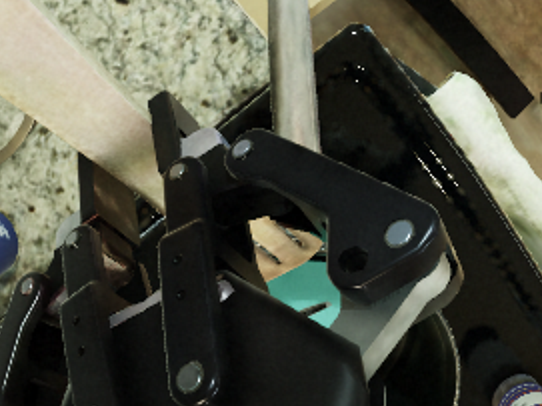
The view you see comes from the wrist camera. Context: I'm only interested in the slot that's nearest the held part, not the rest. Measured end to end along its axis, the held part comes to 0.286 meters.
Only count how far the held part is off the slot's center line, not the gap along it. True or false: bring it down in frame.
True

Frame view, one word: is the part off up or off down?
up

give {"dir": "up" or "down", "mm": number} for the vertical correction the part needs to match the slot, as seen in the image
{"dir": "down", "mm": 22.8}

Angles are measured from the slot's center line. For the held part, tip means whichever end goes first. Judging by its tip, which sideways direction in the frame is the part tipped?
Right

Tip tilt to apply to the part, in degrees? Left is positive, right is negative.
+13°

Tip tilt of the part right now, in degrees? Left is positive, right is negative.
-13°

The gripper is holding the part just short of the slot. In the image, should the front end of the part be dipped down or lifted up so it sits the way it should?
up

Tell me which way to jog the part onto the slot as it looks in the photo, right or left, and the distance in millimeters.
Left, 12.8 millimeters

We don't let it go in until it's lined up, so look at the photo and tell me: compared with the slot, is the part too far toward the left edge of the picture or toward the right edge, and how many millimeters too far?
Toward the right edge, 12.8 mm

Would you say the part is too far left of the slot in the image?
No
